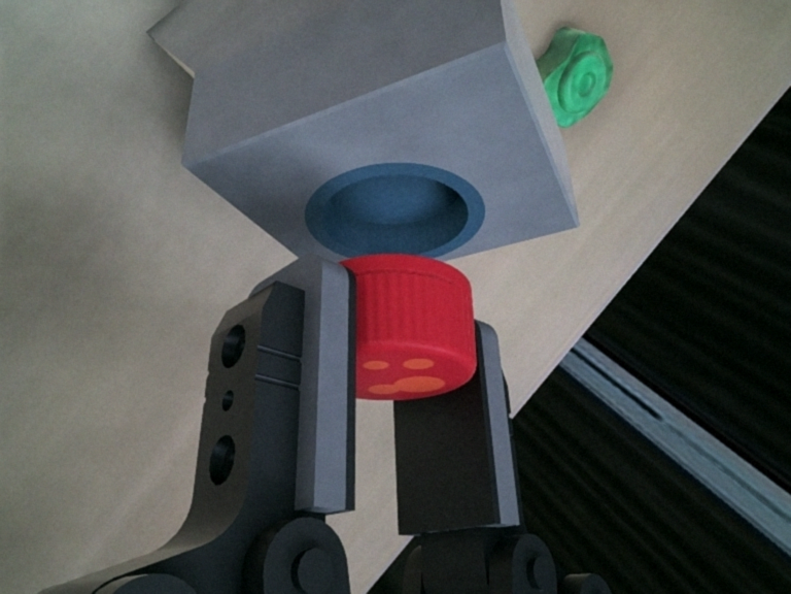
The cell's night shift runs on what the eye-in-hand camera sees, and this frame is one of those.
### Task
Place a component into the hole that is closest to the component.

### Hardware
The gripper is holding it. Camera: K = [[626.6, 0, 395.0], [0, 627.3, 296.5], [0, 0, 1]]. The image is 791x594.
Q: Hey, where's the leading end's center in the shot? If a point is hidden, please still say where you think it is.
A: (388, 293)
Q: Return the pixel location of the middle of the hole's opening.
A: (395, 219)
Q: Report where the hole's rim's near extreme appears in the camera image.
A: (394, 174)
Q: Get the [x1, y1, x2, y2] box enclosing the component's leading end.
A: [305, 252, 471, 325]
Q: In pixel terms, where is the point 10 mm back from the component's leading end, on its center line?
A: (389, 346)
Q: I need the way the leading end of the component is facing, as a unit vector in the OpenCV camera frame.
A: [-0.02, -0.90, 0.43]
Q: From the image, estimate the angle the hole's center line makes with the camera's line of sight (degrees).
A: 56.6
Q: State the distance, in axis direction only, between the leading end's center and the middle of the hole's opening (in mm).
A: 27
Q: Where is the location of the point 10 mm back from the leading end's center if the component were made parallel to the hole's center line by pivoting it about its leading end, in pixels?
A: (390, 345)
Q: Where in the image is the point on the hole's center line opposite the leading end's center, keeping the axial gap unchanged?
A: (398, 332)
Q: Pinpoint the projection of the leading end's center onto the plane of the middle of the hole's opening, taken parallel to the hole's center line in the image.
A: (385, 170)
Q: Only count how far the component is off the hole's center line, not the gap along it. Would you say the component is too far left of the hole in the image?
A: Yes
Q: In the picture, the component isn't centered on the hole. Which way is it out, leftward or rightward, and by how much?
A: Leftward, 2 mm
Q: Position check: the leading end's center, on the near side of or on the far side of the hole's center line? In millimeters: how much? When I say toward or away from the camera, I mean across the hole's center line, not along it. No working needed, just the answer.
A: 18 mm to the near side
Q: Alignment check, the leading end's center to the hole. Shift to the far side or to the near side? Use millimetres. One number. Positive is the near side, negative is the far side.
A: -18
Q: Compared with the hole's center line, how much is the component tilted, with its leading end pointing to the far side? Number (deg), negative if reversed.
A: -0.9
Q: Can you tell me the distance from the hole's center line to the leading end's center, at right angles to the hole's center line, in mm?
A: 18
